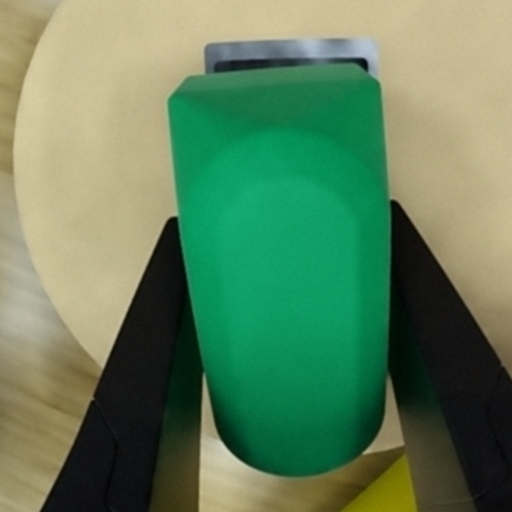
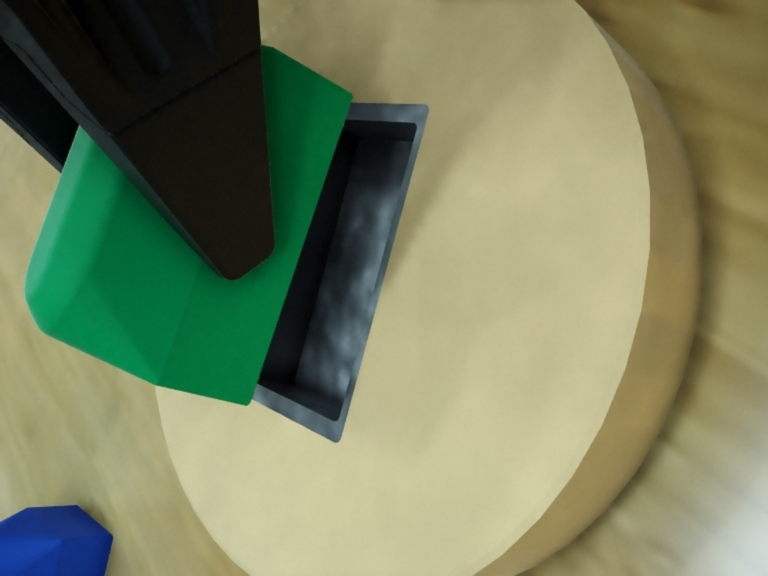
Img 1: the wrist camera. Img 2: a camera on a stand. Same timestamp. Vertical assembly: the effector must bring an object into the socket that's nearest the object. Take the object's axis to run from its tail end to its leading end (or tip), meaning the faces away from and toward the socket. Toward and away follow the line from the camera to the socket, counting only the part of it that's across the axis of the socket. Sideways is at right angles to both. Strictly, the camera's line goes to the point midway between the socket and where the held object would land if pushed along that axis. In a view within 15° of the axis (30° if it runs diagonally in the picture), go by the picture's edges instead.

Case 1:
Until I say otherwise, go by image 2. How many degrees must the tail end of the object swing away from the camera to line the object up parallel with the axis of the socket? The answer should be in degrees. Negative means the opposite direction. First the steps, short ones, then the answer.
If it were straight, the object would be seen about 53° from end-on
It's seen about 64° from end-on
Its tail end leans 64 - 53 = 11° further from the camera, so its leading end points nearer to the camera
=> -11
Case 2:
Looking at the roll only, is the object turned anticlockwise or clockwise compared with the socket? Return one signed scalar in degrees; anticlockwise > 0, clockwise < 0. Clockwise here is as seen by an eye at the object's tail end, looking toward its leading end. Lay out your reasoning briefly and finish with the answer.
Across its leading end, its midline runs from (216, 388) to (314, 100)
Matched to the socket, that would run from (214, 387) to (316, 99)
So it's rolled about 2° anticlockwise
=> 2
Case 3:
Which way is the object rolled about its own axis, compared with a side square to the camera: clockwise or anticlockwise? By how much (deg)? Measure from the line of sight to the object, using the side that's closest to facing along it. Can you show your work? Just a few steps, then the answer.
Across its leading end, its midline runs from (216, 388) to (314, 100)
Square to the camera, that would run from (210, 383) to (321, 99)
So it's rolled about 6° anticlockwise
=> Anticlockwise, 6°
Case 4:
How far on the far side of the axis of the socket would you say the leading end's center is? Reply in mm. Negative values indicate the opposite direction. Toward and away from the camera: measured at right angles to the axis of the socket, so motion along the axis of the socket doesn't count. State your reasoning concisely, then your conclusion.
Image 2: leading end at (265, 241), socket at (326, 260)
Image 1: leading end at (283, 232), socket at (293, 205)
Let g be the gap along the axis, d the offset away from image 2's camera, and s the offset downward in image 2
s ≈ -0.3 mm
In image 2 it looks 13.3 mm out along the axis: 0.75 g + 0.67 d = 13.3
In image 1 it looks 0.4 mm across the axis (right is positive): 0.91 d - 0.41 s = 0.4
Solving: g = 17.5 mm, d = 0.3 mm
=> 0.3
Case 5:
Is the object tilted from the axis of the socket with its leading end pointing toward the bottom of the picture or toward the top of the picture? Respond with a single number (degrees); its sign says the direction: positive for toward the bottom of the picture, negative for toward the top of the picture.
5
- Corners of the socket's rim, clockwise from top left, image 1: (213, 61), (368, 57), (364, 336), (231, 331)
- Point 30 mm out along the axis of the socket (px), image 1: (271, 253)
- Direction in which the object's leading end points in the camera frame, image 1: [-0.05, -0.42, 0.91]
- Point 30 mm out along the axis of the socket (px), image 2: (217, 229)
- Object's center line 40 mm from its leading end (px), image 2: (73, 166)
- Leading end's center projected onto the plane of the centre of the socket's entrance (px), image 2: (326, 258)
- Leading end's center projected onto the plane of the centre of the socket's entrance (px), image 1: (295, 207)
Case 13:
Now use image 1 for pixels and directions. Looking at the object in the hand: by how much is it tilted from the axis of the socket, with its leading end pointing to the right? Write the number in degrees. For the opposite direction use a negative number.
-12
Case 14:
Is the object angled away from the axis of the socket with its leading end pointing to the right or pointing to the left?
Left
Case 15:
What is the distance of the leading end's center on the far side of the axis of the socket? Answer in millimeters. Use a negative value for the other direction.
0.1
